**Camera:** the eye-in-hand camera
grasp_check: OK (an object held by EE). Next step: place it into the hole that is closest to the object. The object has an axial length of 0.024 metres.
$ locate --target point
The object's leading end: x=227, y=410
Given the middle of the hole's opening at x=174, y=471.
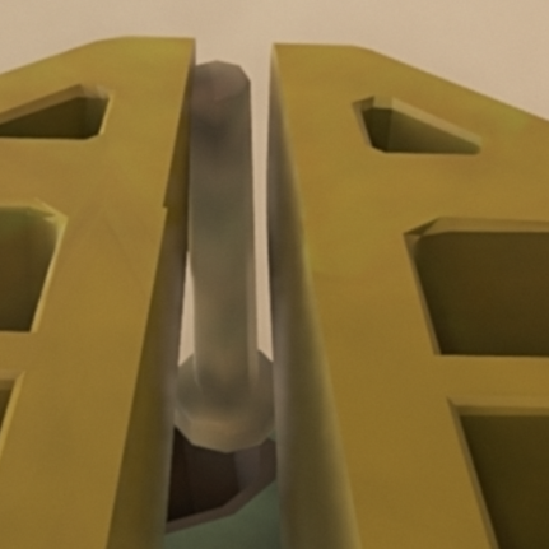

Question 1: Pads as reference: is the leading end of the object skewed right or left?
right

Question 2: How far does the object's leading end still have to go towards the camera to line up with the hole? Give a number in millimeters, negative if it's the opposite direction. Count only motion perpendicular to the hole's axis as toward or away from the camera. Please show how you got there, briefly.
Leading end at x=227, y=410, hole at x=174, y=471
Gap along the axis ≈ 3.5 mm
Pushed straight in, it lands at x=236, y=464
Its miss has a component of 4.6 px towards the camera
Scale that way ≈ 8.74 px/mm
Offset = 4.6 / 8.74 = 0.5 mm
Answer: -0.5

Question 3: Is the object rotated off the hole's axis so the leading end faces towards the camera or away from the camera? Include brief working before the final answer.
If it were straight, the object would be seen about 62° from end-on
It's seen about 44° from end-on
Its rear end leans 62 - 44 = 18° towards the camera, so its leading end points away from the camera
Answer: away

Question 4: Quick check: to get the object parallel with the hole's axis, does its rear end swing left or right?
left

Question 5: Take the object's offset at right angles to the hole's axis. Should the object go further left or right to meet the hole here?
left

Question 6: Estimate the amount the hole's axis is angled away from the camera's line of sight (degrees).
61

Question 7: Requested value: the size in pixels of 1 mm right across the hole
16.7

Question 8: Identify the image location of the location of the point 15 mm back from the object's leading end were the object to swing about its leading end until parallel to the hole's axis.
x=191, y=172
